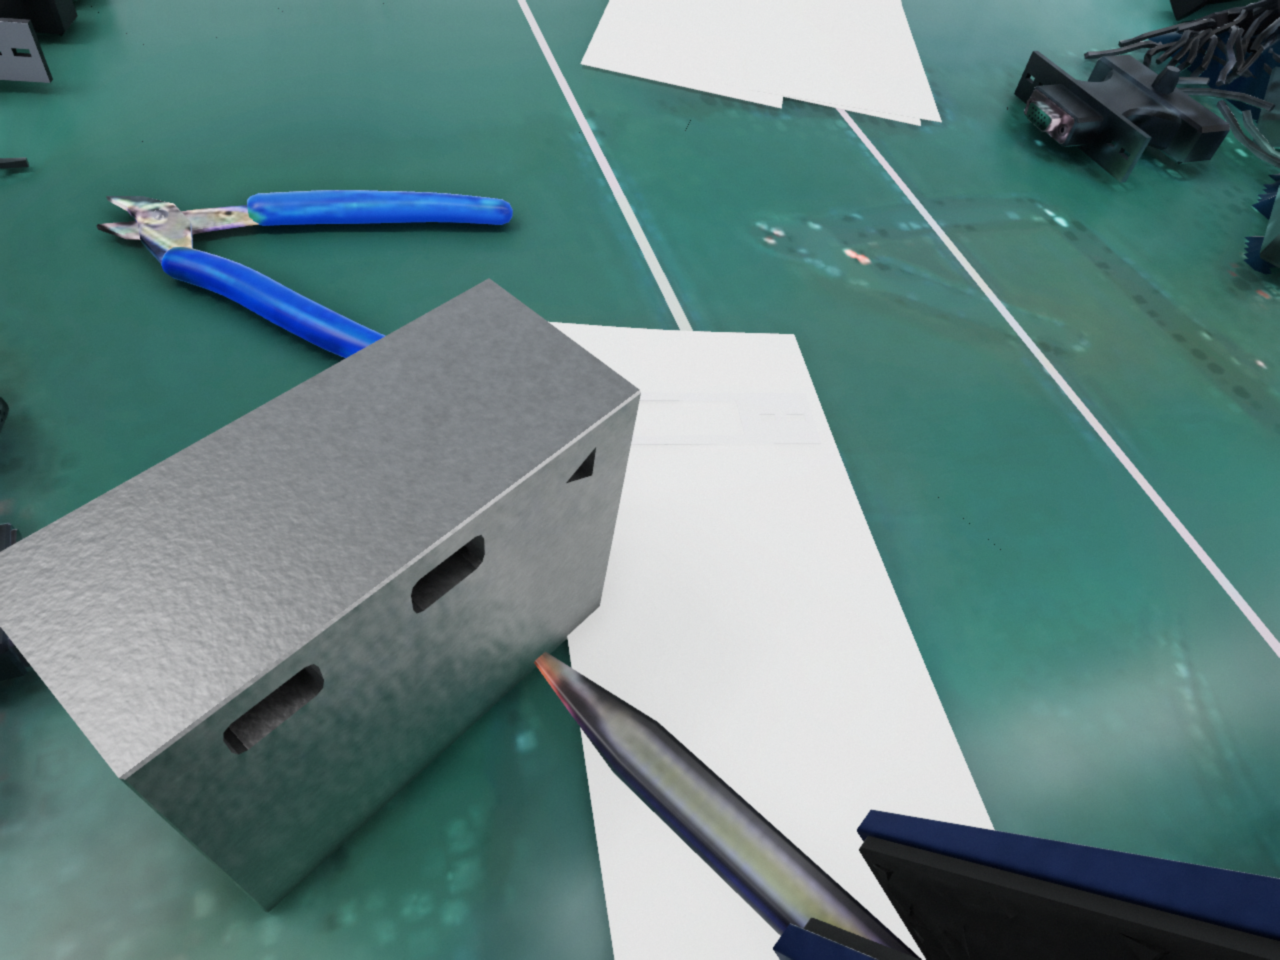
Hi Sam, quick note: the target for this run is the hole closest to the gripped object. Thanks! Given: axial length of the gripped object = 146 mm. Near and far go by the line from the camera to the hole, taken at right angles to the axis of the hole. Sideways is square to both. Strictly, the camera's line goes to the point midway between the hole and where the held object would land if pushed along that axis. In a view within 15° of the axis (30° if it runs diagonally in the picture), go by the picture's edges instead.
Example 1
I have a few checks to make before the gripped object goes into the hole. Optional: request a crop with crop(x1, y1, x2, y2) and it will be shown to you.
crop(310, 440, 760, 890)
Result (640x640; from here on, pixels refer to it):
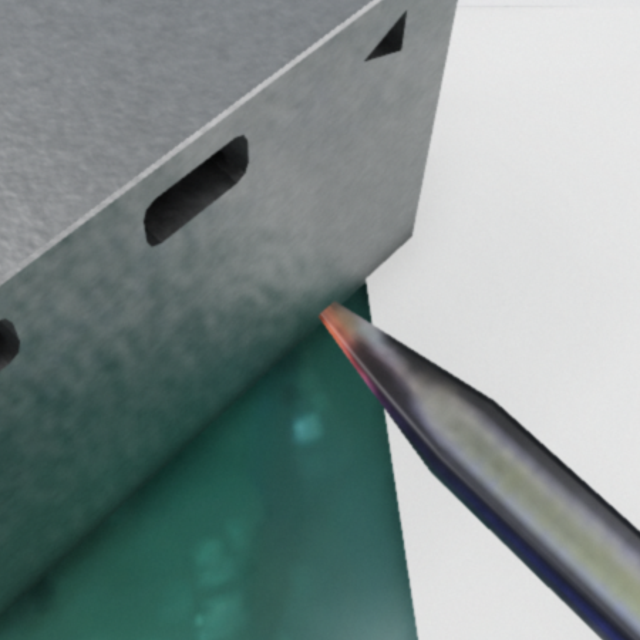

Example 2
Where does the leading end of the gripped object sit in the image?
[327, 309]

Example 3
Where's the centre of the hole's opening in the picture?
[198, 190]

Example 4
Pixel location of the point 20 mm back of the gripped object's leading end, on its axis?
[460, 433]

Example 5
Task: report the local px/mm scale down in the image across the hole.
8.7

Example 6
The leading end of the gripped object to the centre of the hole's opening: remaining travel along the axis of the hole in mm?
21.9 mm

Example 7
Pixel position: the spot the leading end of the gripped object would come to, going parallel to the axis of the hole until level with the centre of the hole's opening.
[194, 185]

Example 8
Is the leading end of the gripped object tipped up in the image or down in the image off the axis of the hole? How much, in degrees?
0.3 degrees up

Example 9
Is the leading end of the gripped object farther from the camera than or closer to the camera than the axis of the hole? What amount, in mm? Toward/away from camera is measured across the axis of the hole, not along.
1.8 mm closer

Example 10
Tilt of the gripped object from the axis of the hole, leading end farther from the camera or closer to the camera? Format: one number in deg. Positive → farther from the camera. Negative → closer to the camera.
0.3

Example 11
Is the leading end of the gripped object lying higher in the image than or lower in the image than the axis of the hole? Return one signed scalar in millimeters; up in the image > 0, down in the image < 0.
0.1

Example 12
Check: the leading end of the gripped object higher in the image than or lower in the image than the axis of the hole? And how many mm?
0.1 mm higher

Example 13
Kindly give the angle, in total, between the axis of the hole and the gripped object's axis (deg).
0.4
